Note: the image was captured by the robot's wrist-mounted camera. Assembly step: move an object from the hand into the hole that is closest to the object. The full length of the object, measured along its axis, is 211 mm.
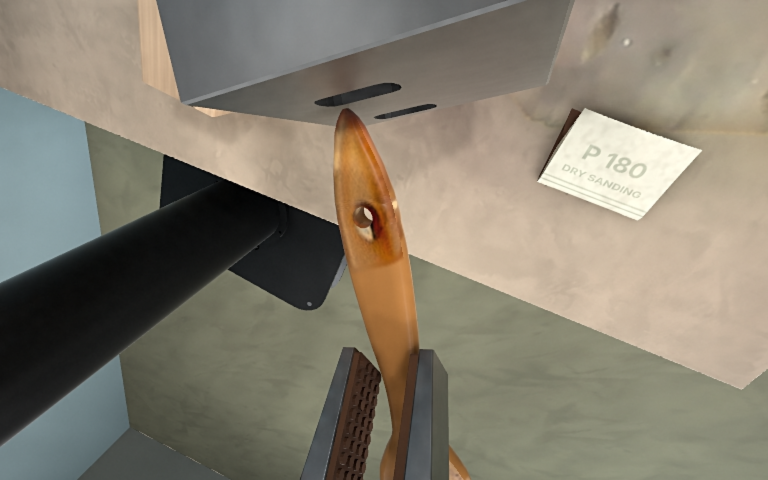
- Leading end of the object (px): [345, 108]
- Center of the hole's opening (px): [357, 95]
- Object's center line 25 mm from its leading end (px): [363, 192]
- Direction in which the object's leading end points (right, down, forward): [-0.19, -0.95, -0.24]
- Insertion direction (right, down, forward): [-0.16, -0.97, -0.16]
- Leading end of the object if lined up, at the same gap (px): [358, 100]
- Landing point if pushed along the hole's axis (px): [344, 104]

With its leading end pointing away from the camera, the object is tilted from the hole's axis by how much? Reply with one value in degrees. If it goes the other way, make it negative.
-5

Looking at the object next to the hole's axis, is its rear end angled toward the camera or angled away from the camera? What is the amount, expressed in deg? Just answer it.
5° away

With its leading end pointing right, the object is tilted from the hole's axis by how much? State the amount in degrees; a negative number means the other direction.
-2

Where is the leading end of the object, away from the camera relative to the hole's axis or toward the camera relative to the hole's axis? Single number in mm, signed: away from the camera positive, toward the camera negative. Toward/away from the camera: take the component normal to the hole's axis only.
8.7

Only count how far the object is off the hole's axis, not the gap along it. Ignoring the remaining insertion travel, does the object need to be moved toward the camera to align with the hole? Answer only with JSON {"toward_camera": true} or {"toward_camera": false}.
{"toward_camera": true}
